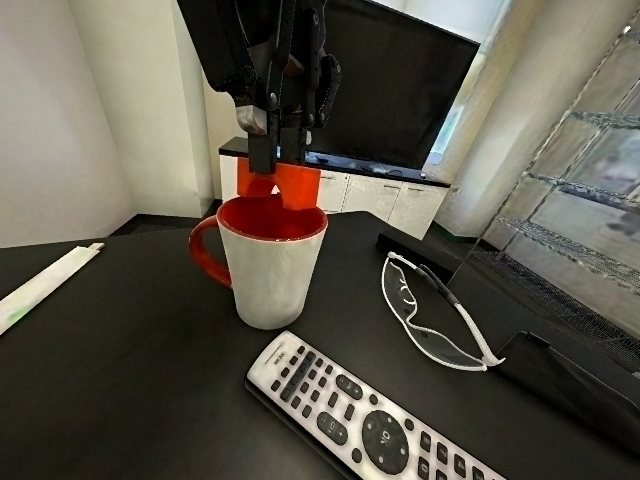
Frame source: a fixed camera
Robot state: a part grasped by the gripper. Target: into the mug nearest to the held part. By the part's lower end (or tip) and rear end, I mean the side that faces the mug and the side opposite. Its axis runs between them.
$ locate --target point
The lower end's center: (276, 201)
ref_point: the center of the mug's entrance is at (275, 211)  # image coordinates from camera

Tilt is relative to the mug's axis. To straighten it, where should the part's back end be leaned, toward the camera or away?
It should be leaned toward the camera.
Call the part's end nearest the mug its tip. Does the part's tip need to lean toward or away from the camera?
It needs to lean away from the camera.
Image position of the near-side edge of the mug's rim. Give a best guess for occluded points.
(274, 237)
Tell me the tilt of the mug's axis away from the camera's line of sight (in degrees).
65
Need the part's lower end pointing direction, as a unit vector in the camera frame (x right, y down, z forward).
[-0.14, 0.94, 0.32]
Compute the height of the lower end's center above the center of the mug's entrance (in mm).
10
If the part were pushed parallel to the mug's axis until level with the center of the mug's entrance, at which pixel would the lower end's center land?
(275, 212)
